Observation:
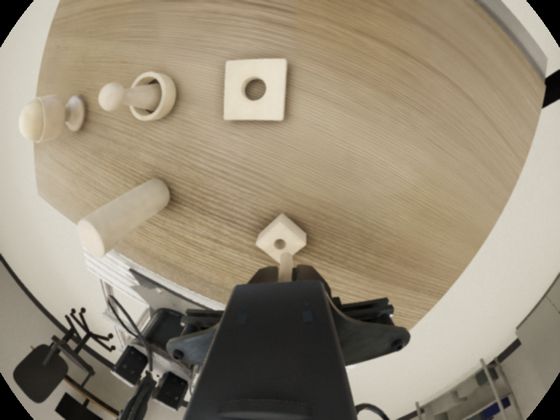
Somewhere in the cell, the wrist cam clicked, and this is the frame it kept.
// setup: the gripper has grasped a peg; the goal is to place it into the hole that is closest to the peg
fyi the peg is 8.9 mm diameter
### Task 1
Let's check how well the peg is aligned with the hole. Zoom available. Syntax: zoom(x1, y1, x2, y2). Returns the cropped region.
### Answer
zoom(240, 210, 340, 310)
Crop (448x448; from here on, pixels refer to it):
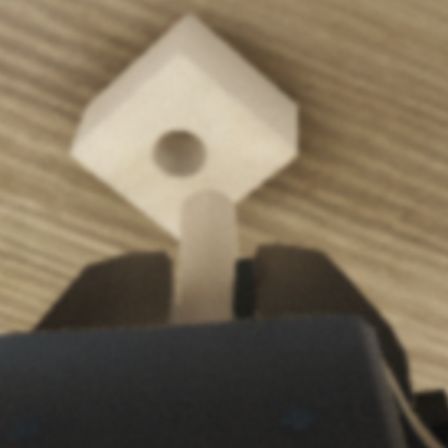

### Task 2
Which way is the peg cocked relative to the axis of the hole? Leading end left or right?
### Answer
left

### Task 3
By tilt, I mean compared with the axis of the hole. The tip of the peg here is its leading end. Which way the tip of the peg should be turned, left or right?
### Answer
It should be turned to the right.

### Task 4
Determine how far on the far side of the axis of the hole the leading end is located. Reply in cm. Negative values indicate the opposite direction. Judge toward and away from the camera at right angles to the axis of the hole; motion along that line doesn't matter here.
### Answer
-0.30

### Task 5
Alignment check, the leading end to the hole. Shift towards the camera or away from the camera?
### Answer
away

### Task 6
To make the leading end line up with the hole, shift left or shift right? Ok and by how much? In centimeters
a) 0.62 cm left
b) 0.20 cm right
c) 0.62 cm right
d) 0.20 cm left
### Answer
a

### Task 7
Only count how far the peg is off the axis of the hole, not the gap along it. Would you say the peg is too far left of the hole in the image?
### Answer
No

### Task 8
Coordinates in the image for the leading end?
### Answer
[207, 209]

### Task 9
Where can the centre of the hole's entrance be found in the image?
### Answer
[179, 155]

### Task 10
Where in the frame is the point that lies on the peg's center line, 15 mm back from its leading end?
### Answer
[209, 267]

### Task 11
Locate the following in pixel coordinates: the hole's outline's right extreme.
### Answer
[206, 159]

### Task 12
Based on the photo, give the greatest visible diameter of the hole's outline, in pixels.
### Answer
54

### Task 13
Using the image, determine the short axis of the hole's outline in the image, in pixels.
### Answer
45

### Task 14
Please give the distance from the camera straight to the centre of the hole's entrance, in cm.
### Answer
18.0 cm

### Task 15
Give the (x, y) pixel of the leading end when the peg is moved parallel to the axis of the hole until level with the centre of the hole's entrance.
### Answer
[216, 146]
